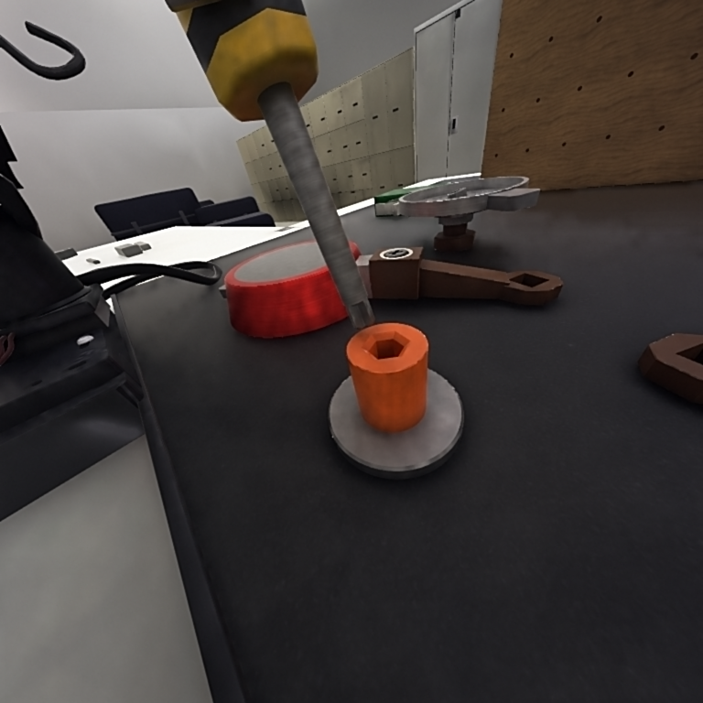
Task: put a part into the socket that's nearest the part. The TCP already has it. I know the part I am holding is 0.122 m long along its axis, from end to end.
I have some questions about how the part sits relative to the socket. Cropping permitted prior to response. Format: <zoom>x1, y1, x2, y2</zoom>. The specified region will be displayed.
<zoom>290, 240, 420, 370</zoom>
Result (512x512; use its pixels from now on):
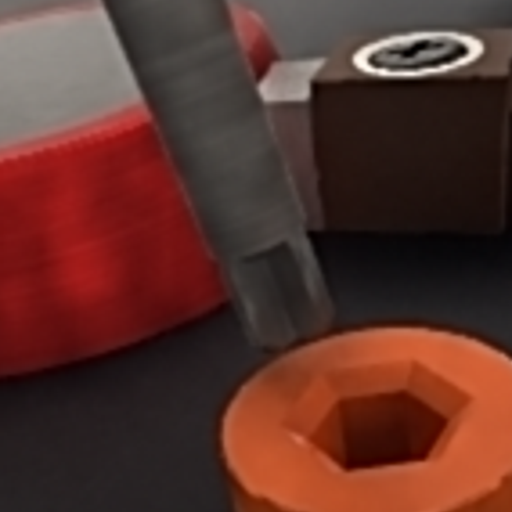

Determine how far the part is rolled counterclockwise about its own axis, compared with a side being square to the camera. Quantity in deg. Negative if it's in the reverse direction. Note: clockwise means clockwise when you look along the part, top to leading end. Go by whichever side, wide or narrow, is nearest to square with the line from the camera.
-2

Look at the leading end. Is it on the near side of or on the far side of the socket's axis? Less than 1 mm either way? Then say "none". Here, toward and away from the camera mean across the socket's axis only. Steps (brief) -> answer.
Leading end at (295, 332), socket at (376, 412)
Gap along the axis ≈ 4.2 mm
Pushed straight in, it lands at (301, 369)
Its miss has a component of 52.0 px to the far side
Scale that way ≈ 6.27 px/mm
Offset = 52.0 / 6.27 = 8.3 mm
Final answer: far side

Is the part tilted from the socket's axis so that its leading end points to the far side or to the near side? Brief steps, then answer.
If it were straight, the part would be seen about 59° from end-on
It's seen about 66° from end-on
Its top leans 66 - 59 = 7° to the far side, so its leading end points to the near side
Final answer: near side

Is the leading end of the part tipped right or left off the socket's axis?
right

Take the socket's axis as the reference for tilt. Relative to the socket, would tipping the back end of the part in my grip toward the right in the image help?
Yes

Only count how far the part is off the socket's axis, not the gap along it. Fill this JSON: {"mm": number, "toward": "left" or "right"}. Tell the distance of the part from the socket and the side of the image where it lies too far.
{"mm": 6.2, "toward": "left"}

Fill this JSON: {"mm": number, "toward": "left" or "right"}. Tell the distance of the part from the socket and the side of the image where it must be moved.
{"mm": 6.2, "toward": "right"}
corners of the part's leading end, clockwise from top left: (254, 331), (327, 303), (340, 333), (261, 364)
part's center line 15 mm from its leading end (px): (236, 182)
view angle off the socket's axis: 53°
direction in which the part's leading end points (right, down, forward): [0.36, 0.80, 0.47]
